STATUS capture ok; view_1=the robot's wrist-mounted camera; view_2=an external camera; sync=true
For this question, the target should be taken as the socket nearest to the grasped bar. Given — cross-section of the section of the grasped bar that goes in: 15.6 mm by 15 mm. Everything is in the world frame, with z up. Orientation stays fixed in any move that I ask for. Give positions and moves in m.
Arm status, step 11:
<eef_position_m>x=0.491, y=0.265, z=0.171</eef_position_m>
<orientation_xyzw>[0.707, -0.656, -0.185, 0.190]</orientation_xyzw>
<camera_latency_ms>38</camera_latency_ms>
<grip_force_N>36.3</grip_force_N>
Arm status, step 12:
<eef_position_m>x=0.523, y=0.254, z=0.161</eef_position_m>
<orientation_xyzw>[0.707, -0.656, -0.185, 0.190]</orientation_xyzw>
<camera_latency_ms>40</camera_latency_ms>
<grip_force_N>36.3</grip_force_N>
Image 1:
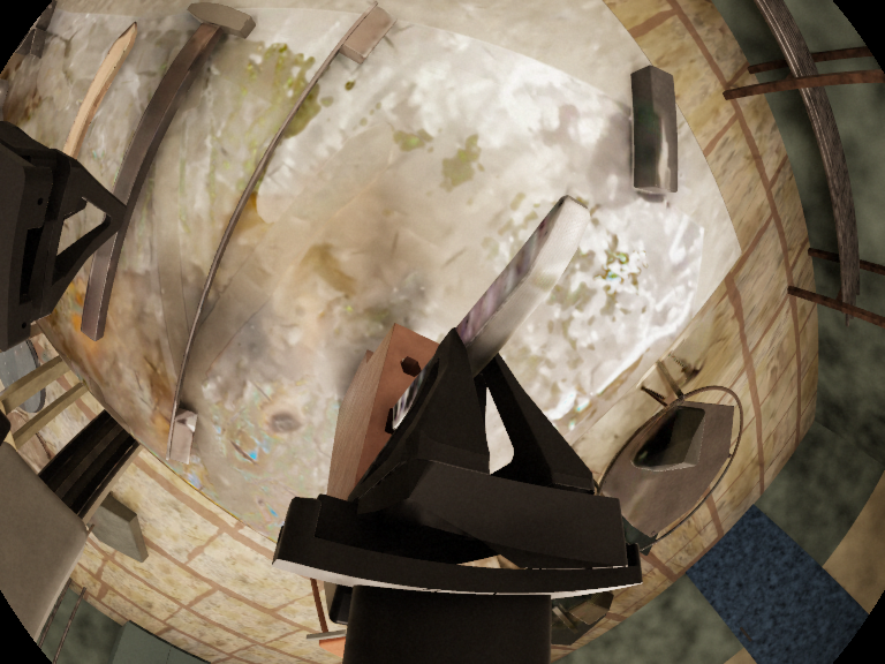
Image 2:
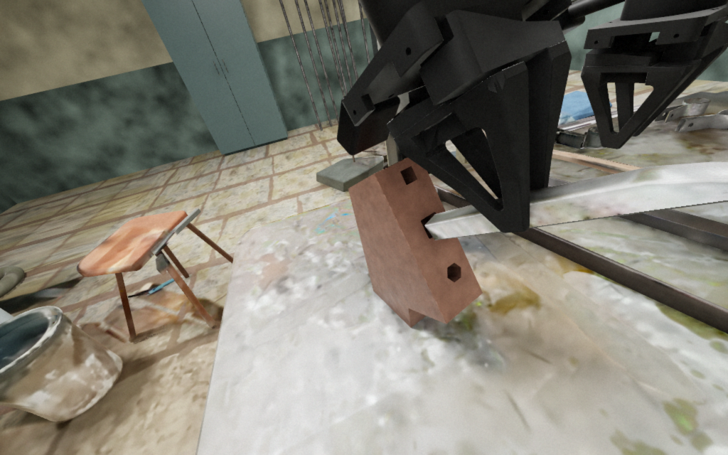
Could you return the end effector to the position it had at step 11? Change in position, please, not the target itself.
x=-0.032, y=0.011, z=0.010
